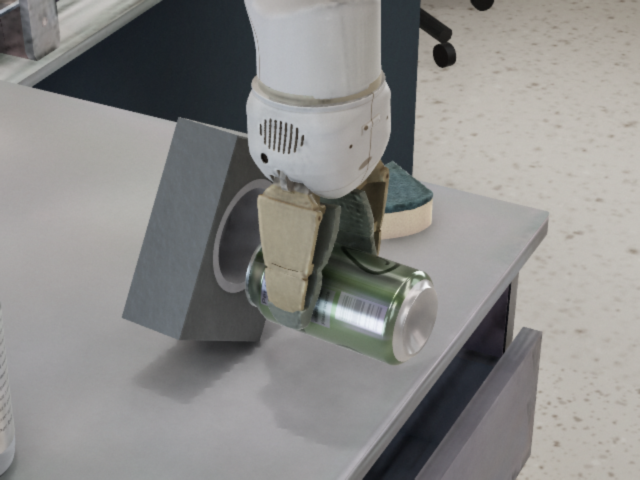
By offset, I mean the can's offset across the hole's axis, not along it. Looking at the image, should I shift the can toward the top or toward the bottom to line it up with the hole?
Shift it toward the top of the image.

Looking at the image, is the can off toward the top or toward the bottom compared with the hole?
It's off toward the bottom of the image.

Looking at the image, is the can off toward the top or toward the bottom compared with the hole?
It's off toward the bottom of the image.

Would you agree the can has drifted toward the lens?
Yes

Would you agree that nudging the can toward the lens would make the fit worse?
Yes
